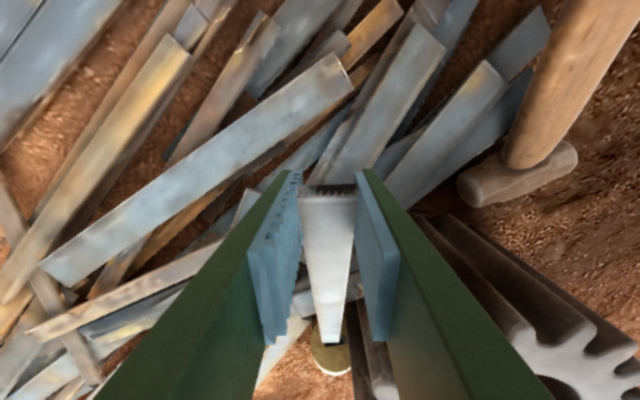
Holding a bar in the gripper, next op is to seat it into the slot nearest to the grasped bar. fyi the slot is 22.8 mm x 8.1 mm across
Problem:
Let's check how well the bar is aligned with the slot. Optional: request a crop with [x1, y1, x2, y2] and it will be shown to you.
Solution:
[280, 280, 380, 380]
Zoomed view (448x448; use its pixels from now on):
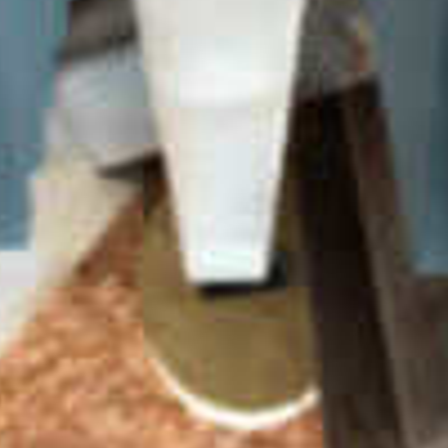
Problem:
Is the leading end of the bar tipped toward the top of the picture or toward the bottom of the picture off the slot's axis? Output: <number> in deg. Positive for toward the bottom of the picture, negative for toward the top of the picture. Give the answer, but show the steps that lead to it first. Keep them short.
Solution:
Leading end at (225, 268)
50 mm back along its center line: (224, 223)
If it were straight, that would be at (229, 217)
The difference has a component of 6.0 px toward the bottom of the picture
At about 5.34 px/mm, that's 6.0 / 5.34 = 1.1 mm
Its tail end leans asin(1.1 / 50) = 1° that way, so its leading end points toward the top of the picture
Answer: -1
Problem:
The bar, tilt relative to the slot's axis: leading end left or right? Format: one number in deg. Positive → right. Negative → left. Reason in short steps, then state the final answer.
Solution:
Leading end at (225, 268)
50 mm back along its center line: (224, 223)
If it were straight, that would be at (229, 217)
The difference has a component of 4.7 px left
At about 4.71 px/mm, that's 4.7 / 4.71 = 1.0 mm
Its tail end leans asin(1.0 / 50) = 1° that way, so its leading end points right
Answer: 1
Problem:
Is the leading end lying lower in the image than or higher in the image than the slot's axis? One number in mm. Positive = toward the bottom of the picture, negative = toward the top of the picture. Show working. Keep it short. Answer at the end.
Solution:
Leading end at (225, 268), slot at (246, 274)
Gap along the axis ≈ 9.2 mm
Pushed straight in, it lands at (225, 276)
Its miss has a component of 2.0 px toward the bottom of the picture
Scale that way ≈ 4.56 px/mm
Offset = 2.0 / 4.56 = 0.4 mm
Answer: 0.4
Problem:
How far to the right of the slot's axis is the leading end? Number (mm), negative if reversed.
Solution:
-5.3
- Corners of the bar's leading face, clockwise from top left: (186, 258), (264, 255), (266, 279), (186, 281)
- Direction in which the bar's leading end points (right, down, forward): [0.04, 0.67, 0.74]
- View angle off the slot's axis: 10°
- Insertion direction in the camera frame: [0.02, 0.68, 0.73]
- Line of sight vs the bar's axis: 9°
